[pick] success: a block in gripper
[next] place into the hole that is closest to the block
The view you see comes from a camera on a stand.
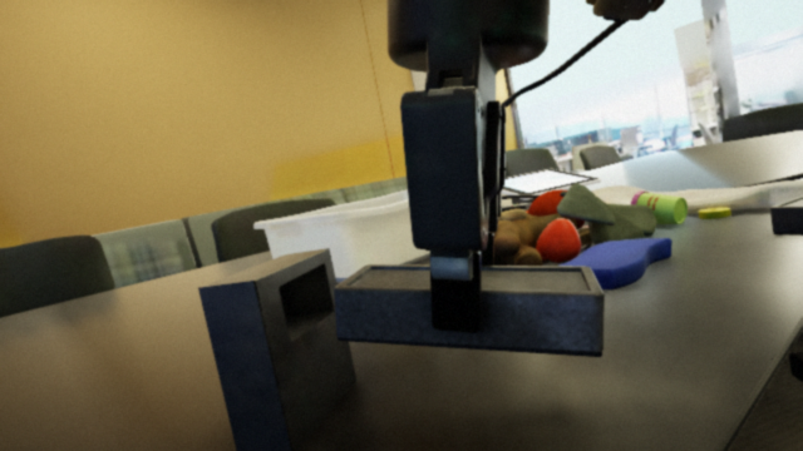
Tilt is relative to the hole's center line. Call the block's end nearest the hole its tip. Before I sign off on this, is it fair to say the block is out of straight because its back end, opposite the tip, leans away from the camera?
Yes
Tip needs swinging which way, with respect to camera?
Away from the camera.
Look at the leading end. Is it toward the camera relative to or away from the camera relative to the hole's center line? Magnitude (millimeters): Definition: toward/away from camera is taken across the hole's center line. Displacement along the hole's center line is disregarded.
1.2 mm away
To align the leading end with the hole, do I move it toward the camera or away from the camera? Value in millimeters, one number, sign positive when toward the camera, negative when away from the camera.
1.2
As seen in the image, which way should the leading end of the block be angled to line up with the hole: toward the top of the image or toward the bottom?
bottom
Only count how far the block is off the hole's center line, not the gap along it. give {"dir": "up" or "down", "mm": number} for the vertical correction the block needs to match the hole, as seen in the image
{"dir": "up", "mm": 2.6}
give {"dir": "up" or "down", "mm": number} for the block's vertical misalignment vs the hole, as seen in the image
{"dir": "down", "mm": 2.6}
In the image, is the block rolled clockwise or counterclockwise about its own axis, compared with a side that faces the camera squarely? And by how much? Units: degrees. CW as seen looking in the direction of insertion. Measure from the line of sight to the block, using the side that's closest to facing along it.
17.9° counterclockwise
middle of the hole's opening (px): (309, 299)
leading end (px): (351, 299)
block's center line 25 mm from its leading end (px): (394, 301)
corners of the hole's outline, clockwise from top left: (277, 285), (324, 263), (334, 310), (290, 343)
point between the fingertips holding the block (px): (468, 316)
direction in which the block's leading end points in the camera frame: [-0.96, 0.01, 0.27]
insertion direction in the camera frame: [-0.93, 0.15, 0.32]
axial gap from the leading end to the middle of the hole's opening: 26.0 mm
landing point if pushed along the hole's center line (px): (310, 304)
